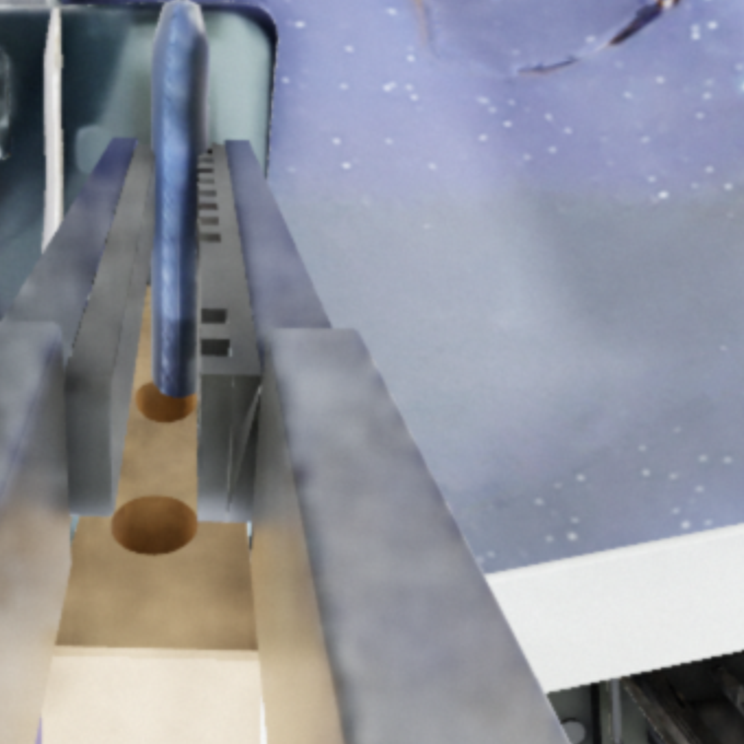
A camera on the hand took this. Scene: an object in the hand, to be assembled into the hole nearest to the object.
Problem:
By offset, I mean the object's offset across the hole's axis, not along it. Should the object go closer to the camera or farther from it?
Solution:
Farther
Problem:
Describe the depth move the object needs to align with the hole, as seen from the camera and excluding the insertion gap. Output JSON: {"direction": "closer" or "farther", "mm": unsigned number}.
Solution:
{"direction": "farther", "mm": 5}
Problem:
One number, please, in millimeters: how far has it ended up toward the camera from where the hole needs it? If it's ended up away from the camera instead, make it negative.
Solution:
+5 mm
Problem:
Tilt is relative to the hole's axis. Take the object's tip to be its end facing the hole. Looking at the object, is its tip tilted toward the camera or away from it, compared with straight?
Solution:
away
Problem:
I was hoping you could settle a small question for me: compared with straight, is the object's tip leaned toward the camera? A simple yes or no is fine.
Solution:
No
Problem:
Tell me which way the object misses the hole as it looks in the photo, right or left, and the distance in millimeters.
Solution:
Right, 2 millimeters
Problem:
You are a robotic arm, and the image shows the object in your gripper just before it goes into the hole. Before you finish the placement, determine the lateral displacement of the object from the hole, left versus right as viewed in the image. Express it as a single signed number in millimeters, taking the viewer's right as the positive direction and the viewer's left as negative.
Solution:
+2 mm
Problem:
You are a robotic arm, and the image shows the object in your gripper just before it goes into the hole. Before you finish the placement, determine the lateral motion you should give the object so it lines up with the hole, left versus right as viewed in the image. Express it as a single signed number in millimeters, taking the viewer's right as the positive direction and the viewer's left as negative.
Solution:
-2 mm
